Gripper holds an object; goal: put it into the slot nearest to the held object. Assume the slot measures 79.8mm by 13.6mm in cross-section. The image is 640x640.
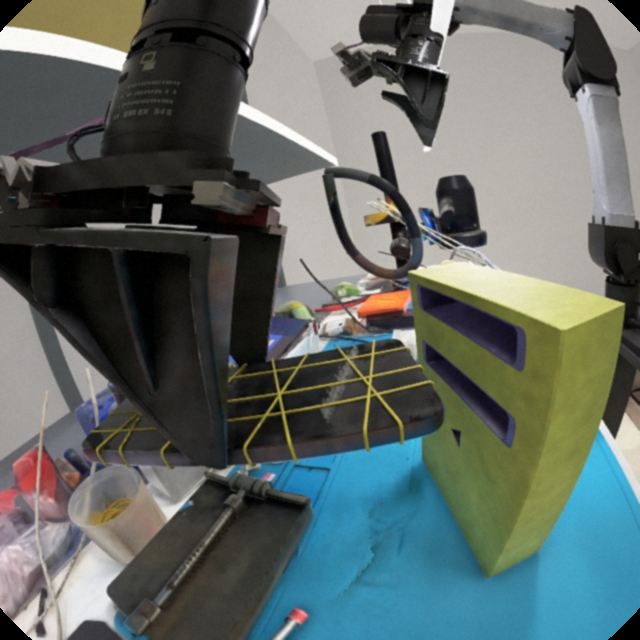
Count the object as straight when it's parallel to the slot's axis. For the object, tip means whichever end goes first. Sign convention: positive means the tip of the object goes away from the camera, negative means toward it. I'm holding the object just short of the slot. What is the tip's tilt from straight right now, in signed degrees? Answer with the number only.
-5
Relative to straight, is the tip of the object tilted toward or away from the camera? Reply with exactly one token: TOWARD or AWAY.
TOWARD
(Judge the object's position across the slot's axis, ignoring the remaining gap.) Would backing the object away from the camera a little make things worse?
No
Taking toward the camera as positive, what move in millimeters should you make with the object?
-6.1 mm
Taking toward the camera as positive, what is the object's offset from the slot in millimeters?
6.1 mm
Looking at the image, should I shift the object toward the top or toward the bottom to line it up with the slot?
Shift it toward the bottom of the image.
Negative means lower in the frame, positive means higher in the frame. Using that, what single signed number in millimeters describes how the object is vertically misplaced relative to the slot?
+9.7 mm
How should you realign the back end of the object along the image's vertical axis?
Tilt it down
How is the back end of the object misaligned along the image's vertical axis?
Tilted up
